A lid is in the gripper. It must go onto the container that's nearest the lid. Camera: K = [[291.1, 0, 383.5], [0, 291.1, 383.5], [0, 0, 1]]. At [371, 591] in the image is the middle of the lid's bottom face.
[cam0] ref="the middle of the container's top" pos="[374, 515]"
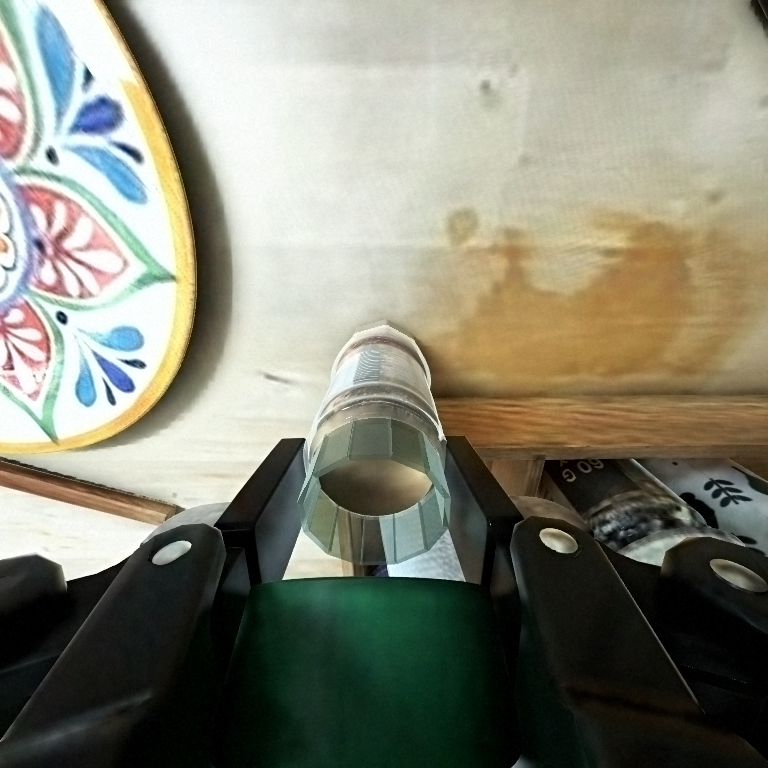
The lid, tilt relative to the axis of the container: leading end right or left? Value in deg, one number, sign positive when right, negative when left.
-1
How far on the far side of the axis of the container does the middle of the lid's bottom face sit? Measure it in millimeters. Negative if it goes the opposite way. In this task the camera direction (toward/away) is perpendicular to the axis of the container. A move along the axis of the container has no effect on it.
0.0
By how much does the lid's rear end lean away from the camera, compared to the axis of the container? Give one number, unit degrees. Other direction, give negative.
26
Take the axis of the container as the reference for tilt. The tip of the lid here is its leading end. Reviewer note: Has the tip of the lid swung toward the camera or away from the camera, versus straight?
The tip has swung 26° toward the camera.
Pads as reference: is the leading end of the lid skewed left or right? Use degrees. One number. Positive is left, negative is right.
-1
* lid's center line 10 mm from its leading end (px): [369, 672]
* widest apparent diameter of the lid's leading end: 240 px
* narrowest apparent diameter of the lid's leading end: 25 px
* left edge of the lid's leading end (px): [255, 591]
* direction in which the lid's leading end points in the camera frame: [0.00, -0.76, 0.65]
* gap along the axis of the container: 16.1 mm
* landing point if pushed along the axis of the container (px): [374, 515]
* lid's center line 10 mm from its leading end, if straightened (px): [368, 666]
